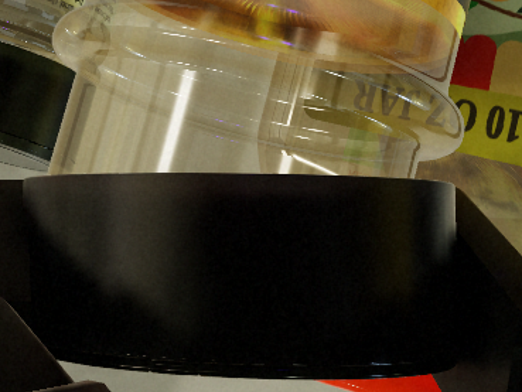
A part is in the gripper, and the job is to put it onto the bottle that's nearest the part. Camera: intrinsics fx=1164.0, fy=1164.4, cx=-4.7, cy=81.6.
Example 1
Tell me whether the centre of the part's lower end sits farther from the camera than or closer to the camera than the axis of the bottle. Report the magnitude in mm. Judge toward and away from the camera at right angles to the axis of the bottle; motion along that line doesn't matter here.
closer, 1 mm

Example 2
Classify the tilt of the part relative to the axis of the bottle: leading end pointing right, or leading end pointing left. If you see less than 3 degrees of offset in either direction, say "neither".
left

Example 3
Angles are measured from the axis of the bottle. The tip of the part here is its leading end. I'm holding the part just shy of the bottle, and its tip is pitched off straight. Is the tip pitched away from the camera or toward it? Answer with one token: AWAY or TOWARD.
TOWARD

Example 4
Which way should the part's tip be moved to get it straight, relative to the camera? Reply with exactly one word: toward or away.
away

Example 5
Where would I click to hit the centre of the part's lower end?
[231, 182]

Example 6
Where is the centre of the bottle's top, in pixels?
[243, 111]

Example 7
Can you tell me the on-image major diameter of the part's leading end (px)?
429 px

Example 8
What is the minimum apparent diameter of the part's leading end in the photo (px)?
16 px

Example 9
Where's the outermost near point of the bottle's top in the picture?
[253, 70]

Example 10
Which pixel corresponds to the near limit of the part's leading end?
[240, 172]

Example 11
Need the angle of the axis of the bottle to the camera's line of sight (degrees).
80 degrees

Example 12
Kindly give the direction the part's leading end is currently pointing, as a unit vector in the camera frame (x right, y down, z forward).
[0.02, -0.99, 0.12]

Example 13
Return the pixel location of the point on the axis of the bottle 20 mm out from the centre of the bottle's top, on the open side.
[205, 254]

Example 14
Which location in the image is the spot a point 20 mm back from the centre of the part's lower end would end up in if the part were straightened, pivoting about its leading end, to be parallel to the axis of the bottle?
[192, 328]

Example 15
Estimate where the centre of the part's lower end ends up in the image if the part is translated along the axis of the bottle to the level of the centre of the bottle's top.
[249, 112]
